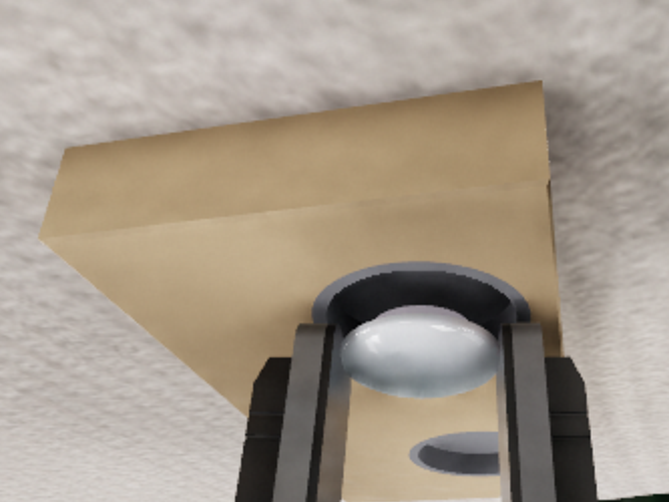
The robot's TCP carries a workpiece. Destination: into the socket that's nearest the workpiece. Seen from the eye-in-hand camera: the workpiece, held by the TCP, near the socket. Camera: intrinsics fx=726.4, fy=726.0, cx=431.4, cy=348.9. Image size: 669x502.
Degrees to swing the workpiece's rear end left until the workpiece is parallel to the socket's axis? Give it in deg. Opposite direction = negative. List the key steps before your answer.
Leading end at (421, 332)
10 mm back along its center line: (420, 381)
If it were straight, that would be at (420, 382)
The difference has a component of 0.2 px right
At about 5.61 px/mm, that's 0.2 / 5.61 = 0.0 mm
Its rear end leans asin(0.0 / 10) = 0° that way
Final answer: 0
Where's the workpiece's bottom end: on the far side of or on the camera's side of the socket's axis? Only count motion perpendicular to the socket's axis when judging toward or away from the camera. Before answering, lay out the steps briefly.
Leading end at (421, 332), socket at (421, 321)
Gap along the axis ≈ 0.5 mm
Pushed straight in, it lands at (421, 330)
Its miss has a component of 8.9 px away from the camera
Scale that way ≈ 2.6 px/mm
Offset = 8.9 / 2.6 = 3.4 mm
Final answer: Far side
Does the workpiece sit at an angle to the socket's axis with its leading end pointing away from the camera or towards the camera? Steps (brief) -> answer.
Leading end at (421, 332)
10 mm back along its center line: (420, 381)
If it were straight, that would be at (420, 382)
The difference has a component of 0.8 px towards the camera
At about 2.28 px/mm, that's 0.8 / 2.28 = 0.4 mm
Its rear end leans asin(0.4 / 10) = 2° that way, so its leading end points away from the camera
Final answer: Away
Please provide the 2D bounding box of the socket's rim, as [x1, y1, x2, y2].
[326, 270, 516, 362]
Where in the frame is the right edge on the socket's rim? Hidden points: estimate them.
(516, 323)
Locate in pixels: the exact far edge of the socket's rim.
(420, 362)
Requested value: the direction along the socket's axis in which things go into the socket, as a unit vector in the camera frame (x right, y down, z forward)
[0.01, -0.89, 0.45]
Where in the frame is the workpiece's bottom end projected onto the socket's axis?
(421, 324)
